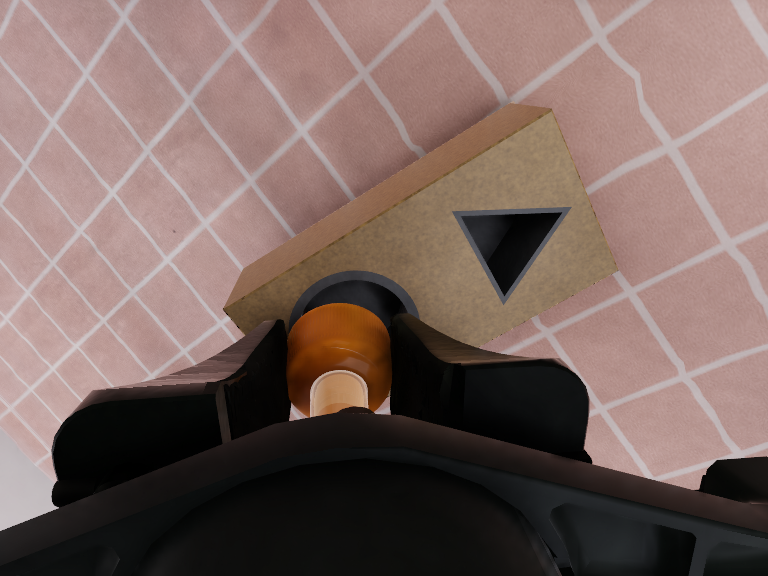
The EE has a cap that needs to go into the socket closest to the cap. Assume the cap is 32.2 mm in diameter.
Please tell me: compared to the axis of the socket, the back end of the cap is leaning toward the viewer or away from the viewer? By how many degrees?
away, 4°

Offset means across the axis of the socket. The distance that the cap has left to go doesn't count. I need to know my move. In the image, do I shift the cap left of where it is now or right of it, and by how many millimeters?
Right of it, 5.4 mm

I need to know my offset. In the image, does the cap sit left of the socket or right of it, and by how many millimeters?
Left of it, 5.4 mm
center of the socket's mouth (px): [355, 331]
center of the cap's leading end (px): [339, 345]
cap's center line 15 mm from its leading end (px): [338, 375]
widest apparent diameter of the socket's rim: 112 px
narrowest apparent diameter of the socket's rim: 98 px
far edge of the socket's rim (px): [356, 378]
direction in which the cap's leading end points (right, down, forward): [-0.08, -0.46, 0.89]
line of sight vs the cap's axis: 34°
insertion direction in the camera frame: [-0.09, -0.40, 0.91]
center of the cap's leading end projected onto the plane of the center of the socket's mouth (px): [339, 331]
